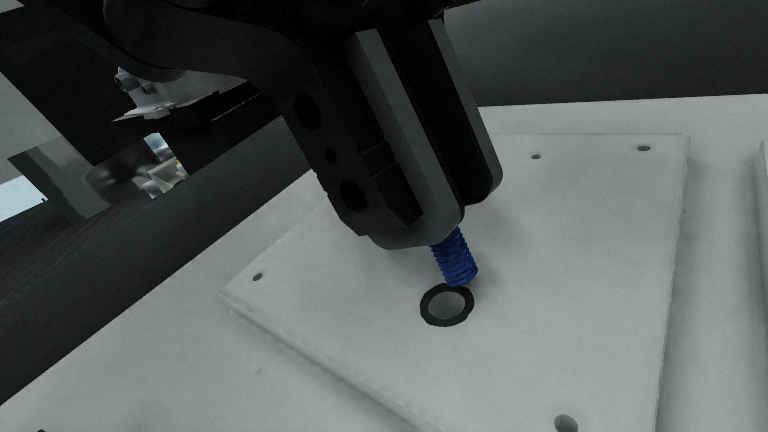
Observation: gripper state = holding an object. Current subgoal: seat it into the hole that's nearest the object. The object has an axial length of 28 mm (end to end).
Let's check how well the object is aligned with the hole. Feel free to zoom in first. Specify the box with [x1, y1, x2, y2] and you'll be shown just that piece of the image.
[400, 210, 550, 360]
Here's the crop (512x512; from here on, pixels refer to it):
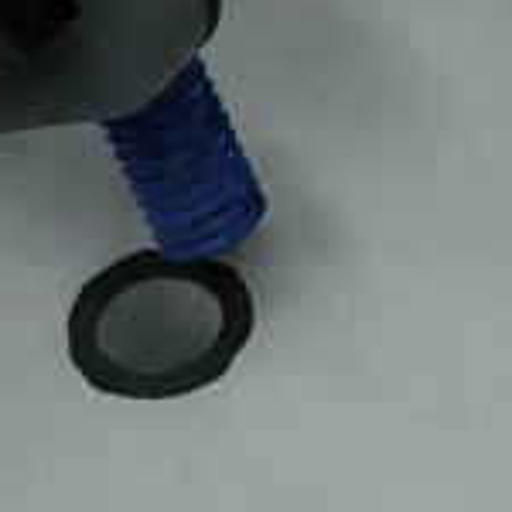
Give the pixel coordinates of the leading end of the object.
(213, 229)
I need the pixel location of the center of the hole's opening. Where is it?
(157, 319)
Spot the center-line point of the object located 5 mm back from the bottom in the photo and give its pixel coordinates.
(184, 167)
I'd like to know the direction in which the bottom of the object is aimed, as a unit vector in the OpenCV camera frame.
[0.45, 0.87, 0.19]
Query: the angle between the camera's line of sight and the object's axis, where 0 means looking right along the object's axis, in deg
64
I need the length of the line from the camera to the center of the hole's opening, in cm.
8.4 cm
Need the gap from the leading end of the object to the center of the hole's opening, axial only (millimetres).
3.5
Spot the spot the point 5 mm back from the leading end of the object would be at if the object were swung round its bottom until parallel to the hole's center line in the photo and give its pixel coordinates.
(202, 177)
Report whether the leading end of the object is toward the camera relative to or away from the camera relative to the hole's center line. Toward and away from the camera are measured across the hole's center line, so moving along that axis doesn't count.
away
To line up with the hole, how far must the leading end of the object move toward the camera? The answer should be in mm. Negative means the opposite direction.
+3.7
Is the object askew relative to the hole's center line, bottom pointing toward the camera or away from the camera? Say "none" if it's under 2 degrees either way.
toward
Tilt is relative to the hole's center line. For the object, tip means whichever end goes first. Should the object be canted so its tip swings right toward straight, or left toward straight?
Left
